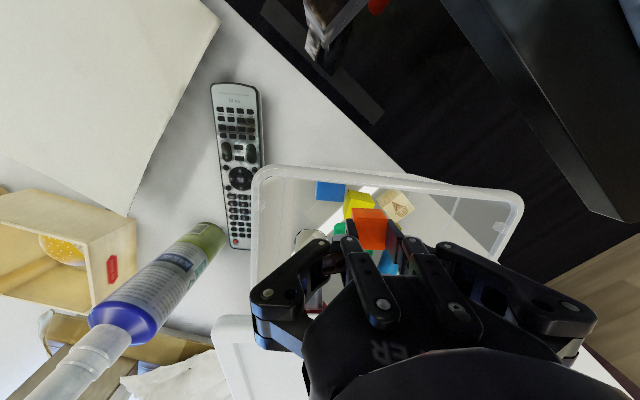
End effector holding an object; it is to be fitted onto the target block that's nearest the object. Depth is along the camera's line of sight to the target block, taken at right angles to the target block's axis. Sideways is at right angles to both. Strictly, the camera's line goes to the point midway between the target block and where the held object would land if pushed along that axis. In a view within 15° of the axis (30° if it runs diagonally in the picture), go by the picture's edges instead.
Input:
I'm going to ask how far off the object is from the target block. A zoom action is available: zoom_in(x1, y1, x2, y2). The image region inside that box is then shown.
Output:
zoom_in(300, 140, 400, 240)
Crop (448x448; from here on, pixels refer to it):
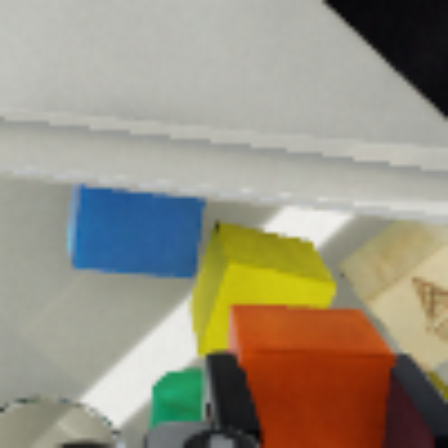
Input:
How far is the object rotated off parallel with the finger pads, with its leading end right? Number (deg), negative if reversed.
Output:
-1
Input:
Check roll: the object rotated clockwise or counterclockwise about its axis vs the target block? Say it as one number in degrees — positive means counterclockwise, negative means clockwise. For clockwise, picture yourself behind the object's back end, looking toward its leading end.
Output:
12
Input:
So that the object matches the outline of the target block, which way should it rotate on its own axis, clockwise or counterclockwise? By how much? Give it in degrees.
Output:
12° clockwise
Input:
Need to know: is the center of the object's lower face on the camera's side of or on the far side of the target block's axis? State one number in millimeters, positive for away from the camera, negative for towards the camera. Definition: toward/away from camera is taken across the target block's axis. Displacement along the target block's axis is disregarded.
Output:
-8.8
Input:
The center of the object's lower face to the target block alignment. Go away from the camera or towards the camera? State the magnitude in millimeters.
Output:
8.8 mm away
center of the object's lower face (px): (289, 368)
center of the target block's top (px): (267, 322)
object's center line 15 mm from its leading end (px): (303, 396)
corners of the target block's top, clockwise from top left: (228, 260), (339, 284), (304, 380), (197, 358)
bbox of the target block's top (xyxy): [197, 260, 339, 380]
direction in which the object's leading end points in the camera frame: [0.05, -0.27, 0.96]
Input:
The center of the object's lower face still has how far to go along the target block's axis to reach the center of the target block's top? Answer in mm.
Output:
Unclear at this size: probably 36 to 60 mm. A closer look would settle it.
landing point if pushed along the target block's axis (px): (257, 294)
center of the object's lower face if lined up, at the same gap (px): (301, 399)
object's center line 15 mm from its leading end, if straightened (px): (305, 404)
